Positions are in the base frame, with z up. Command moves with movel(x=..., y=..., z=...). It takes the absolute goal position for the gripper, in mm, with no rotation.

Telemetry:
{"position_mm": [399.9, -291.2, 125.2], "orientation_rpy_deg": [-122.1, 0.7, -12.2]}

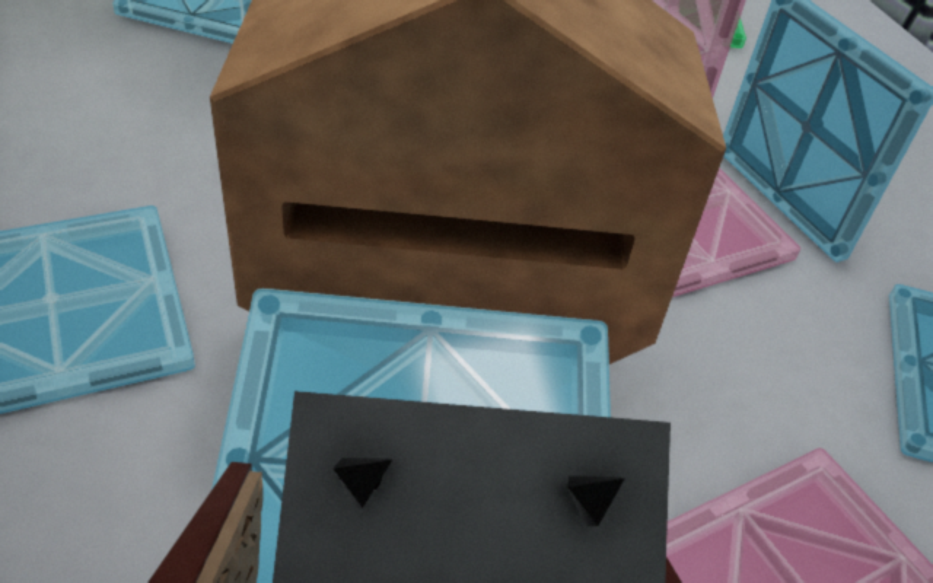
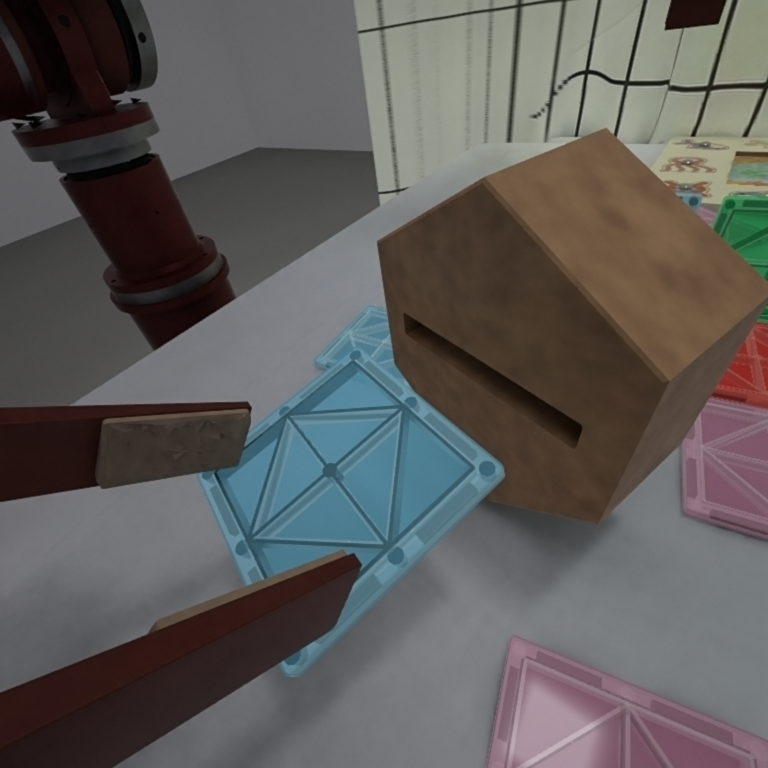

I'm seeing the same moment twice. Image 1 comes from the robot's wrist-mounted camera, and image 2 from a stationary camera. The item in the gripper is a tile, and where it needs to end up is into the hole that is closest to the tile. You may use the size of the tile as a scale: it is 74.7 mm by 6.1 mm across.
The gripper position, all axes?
[399.9, -291.2, 125.2]

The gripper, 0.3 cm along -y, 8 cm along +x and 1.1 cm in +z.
movel(x=479.9, y=-294.2, z=136.2)
